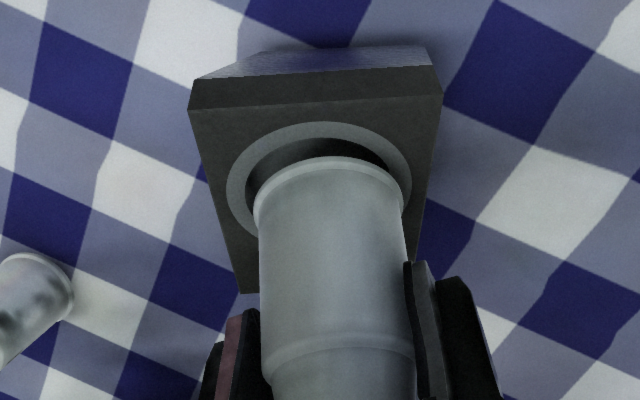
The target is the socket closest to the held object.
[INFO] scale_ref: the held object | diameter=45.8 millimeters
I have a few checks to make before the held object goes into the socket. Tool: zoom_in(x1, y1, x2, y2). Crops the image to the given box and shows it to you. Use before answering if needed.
zoom_in(100, 40, 460, 400)
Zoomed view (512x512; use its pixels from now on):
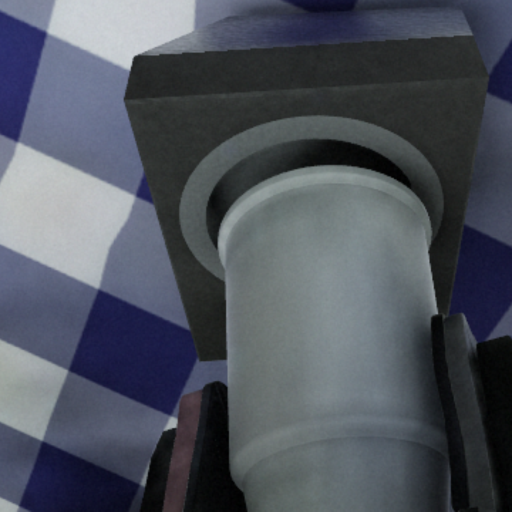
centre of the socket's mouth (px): (312, 221)
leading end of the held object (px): (324, 240)
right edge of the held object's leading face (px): (429, 231)
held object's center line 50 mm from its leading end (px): (344, 465)
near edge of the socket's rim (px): (305, 139)
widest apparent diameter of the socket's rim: 212 px
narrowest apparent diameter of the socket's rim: 148 px
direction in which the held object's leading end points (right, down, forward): [-0.06, -0.76, 0.65]
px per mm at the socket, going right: 4.4
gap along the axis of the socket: 7 mm
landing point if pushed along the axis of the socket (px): (322, 217)

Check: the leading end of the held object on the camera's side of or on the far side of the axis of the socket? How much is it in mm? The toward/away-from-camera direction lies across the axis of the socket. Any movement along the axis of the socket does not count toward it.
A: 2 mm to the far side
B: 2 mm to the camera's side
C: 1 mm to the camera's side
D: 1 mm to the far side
C

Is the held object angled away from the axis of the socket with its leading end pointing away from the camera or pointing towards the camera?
towards

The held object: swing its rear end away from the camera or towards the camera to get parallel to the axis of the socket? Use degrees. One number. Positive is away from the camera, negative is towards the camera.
-2.9
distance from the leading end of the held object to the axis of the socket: 3 mm
